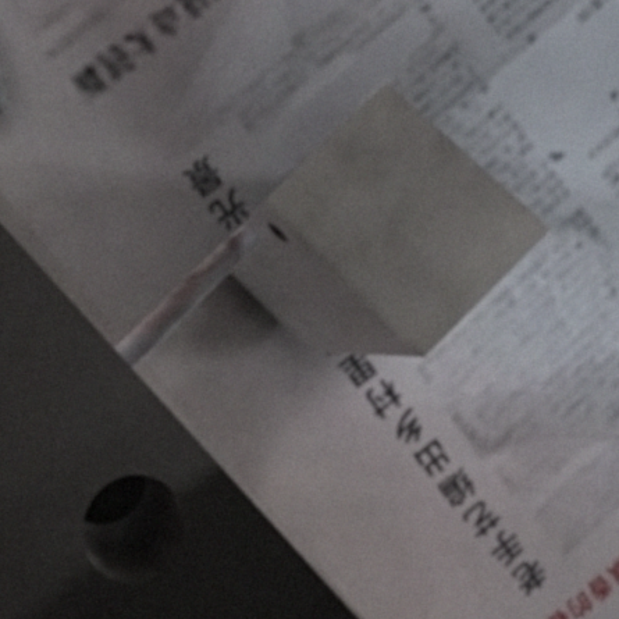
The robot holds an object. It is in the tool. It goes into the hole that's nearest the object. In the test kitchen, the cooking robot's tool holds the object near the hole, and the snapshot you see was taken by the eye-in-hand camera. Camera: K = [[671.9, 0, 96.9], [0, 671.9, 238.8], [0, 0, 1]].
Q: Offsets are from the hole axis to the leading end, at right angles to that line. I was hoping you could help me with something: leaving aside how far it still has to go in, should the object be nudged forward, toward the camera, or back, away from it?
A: back
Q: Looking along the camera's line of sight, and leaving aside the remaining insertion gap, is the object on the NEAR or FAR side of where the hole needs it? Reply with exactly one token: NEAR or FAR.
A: NEAR
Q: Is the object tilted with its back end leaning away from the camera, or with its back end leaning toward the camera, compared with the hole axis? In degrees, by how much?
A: 5.7° toward
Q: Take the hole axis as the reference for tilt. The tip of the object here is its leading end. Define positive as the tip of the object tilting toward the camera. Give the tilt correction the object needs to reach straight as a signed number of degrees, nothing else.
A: 5.7
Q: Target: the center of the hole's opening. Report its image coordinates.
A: x=277, y=232
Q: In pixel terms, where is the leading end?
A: x=250, y=235
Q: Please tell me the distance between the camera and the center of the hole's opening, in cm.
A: 14.3 cm
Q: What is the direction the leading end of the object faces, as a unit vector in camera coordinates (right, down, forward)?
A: [0.72, -0.67, 0.16]
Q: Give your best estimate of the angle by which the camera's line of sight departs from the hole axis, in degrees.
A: 75.3
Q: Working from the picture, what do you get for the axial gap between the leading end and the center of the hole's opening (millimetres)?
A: 5.7
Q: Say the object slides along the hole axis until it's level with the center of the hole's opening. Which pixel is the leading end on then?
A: x=271, y=215
